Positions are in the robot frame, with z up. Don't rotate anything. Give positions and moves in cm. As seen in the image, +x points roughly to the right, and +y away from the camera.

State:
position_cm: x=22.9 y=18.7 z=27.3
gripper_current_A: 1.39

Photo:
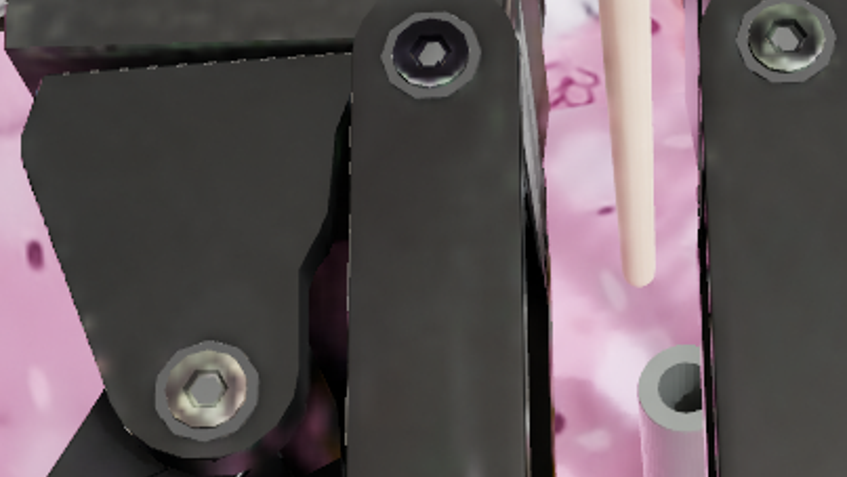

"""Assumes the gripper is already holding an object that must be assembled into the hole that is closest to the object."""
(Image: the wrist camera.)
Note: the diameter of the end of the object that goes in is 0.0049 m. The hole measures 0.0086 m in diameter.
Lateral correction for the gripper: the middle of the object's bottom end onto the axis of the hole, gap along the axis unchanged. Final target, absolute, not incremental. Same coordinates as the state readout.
x=23.5 y=18.8 z=27.3
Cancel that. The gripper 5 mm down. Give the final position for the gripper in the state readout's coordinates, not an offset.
x=22.9 y=18.7 z=26.8
